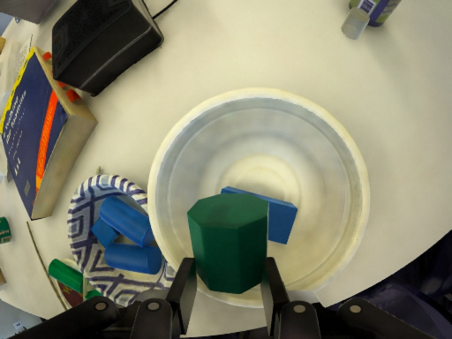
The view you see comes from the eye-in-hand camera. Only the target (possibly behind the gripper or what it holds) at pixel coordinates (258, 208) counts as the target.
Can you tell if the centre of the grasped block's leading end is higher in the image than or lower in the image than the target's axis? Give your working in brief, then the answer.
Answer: Leading end at (237, 223), target at (258, 208)
Gap along the axis ≈ 5.6 mm
Pushed straight in, it lands at (238, 221)
Its miss has a component of 13.3 px toward the bottom of the picture
Scale that way ≈ 1.54 px/mm
Offset = 13.3 / 1.54 = 8.6 mm
Answer: Lower
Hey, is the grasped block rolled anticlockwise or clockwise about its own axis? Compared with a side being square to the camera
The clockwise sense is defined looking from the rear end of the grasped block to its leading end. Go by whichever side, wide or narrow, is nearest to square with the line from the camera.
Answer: Anticlockwise
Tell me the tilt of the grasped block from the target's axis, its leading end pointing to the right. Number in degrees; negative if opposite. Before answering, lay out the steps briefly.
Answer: Leading end at (237, 223)
30 mm back along its center line: (226, 252)
If it were straight, that would be at (229, 239)
The difference has a component of 3.6 px to the left
At about 2.08 px/mm, that's 3.6 / 2.08 = 1.7 mm
Its rear end leans asin(1.7 / 30) = 3° that way, so its leading end points to the right
Answer: 3
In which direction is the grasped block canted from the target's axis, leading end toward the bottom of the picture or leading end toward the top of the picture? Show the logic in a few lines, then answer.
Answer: Leading end at (237, 223)
30 mm back along its center line: (226, 252)
If it were straight, that would be at (229, 239)
The difference has a component of 13.9 px toward the bottom of the picture
At about 1.91 px/mm, that's 13.9 / 1.91 = 7.3 mm
Its rear end leans asin(7.3 / 30) = 14° that way, so its leading end points toward the top of the picture
Answer: Up
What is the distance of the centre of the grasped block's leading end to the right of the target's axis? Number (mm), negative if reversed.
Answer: -12.4
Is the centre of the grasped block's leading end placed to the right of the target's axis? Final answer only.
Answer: No
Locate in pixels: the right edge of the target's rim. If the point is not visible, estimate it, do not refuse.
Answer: (362, 206)
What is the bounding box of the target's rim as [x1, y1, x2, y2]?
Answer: [156, 98, 361, 300]
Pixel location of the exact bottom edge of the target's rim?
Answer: (254, 301)
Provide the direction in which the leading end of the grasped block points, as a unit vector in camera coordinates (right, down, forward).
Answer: [0.23, -0.25, 0.94]
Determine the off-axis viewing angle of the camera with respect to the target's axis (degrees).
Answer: 11
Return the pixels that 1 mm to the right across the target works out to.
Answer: 1.6
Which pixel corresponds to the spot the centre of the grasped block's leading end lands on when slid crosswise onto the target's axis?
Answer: (258, 210)
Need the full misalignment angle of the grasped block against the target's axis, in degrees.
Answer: 14
